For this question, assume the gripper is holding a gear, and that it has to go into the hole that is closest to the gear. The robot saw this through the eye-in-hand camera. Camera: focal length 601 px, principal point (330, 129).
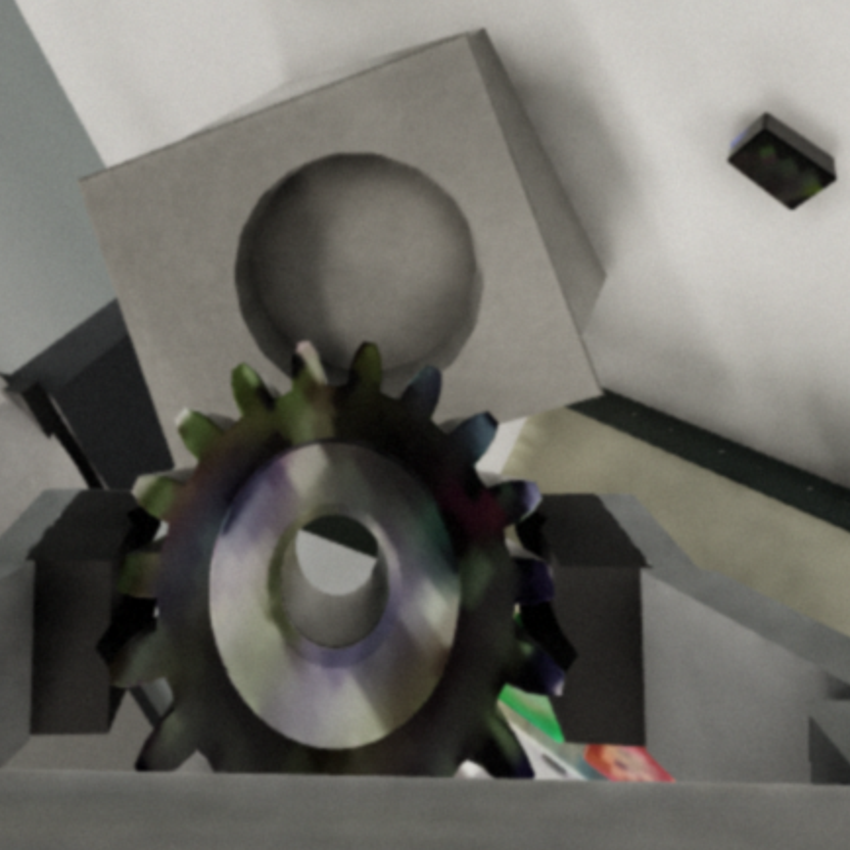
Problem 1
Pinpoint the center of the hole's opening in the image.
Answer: (355, 277)
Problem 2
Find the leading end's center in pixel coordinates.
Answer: (337, 543)
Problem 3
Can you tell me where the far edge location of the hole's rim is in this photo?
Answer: (326, 396)
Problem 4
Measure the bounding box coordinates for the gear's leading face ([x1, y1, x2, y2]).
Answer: [166, 362, 508, 779]
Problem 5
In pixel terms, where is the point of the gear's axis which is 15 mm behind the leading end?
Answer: (335, 561)
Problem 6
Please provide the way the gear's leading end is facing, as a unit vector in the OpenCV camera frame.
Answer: [0.02, 0.46, 0.89]
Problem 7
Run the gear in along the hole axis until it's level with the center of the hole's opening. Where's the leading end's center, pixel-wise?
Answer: (360, 416)
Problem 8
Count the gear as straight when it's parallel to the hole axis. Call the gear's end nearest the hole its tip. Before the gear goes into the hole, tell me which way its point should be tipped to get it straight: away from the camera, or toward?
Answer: Toward
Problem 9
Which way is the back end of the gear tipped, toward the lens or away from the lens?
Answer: Toward the lens
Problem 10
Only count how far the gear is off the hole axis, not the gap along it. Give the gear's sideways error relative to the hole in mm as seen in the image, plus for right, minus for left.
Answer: +7.9 mm
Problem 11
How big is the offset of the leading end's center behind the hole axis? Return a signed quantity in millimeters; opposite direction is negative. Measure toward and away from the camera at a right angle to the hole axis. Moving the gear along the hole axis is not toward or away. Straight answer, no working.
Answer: +28.2
